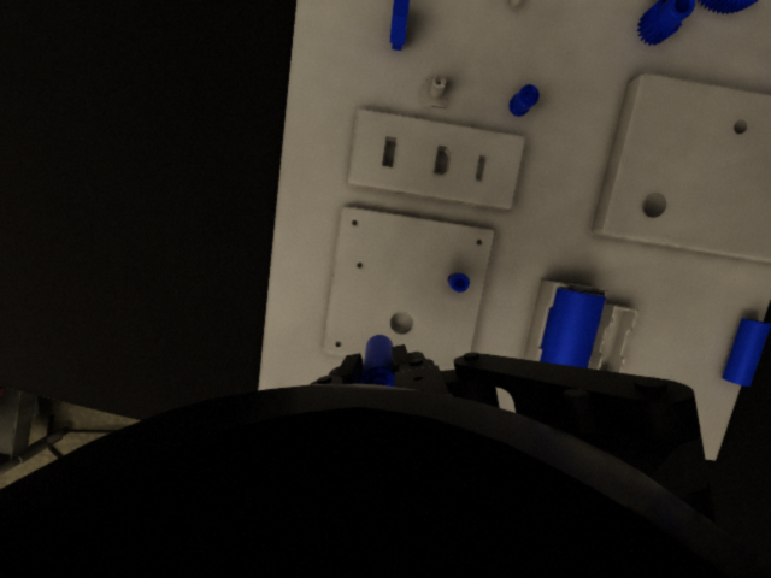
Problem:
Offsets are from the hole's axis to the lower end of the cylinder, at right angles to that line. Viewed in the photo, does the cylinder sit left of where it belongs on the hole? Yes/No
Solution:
Yes
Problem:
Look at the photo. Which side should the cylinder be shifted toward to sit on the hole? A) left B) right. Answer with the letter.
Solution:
B
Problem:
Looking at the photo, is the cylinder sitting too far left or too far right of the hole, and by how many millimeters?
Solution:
Too far left, 16 mm
